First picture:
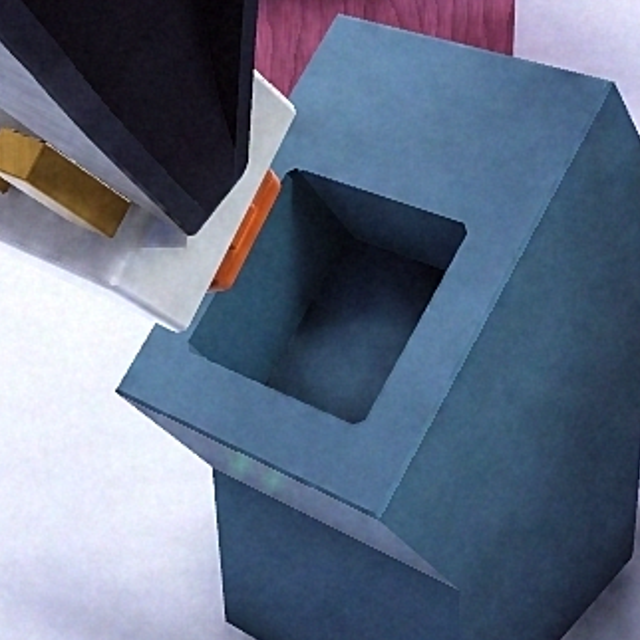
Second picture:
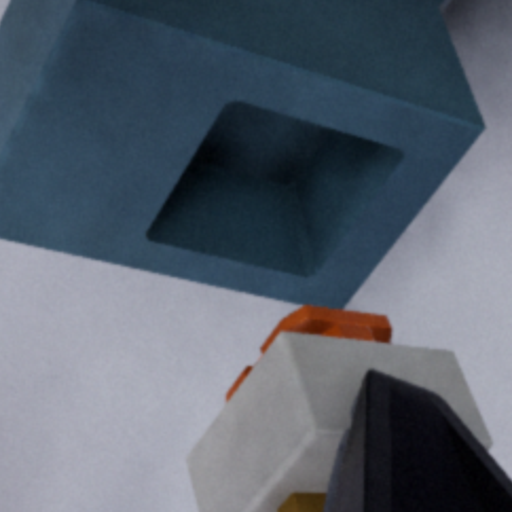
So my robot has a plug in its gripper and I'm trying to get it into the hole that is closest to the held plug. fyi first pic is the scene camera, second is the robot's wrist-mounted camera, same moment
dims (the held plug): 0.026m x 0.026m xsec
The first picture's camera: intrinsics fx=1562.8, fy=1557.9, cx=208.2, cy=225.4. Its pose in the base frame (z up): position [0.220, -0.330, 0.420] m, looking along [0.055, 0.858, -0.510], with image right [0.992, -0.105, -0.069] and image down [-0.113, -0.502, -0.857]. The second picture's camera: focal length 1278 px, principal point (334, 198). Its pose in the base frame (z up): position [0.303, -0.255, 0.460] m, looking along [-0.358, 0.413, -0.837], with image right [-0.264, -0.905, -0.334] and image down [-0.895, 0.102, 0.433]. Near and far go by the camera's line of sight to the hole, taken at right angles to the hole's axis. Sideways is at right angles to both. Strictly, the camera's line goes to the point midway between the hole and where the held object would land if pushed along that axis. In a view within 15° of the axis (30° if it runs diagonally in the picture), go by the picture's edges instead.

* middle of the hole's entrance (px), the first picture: (323, 289)
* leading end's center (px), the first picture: (183, 209)
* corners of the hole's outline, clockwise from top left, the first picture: (290, 165), (471, 225), (360, 428), (183, 349)
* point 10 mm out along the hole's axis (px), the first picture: (288, 250)
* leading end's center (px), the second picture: (304, 360)
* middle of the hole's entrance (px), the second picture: (274, 195)
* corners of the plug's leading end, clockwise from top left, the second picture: (291, 298), (399, 313), (316, 414), (212, 406)
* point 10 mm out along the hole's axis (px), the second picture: (285, 250)
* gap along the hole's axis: 23 mm
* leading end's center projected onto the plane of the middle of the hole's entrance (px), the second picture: (277, 229)
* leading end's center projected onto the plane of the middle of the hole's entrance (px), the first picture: (271, 299)
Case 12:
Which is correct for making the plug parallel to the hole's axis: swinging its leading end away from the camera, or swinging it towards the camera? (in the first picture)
towards
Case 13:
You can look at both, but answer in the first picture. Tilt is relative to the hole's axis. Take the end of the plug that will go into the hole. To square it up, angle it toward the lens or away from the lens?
Toward the lens
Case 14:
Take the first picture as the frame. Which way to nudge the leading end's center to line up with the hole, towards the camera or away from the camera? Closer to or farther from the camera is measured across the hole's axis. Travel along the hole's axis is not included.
towards
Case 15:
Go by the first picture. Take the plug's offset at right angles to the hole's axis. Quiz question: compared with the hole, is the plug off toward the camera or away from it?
Away from it
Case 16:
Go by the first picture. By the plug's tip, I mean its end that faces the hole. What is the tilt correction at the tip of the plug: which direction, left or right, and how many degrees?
Left, 6°
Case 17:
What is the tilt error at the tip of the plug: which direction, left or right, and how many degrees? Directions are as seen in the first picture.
Right, 6°
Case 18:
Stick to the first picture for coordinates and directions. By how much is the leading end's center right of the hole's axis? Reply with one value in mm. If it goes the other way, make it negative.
-5
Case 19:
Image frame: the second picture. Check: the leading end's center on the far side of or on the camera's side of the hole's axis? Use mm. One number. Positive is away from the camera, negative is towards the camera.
7
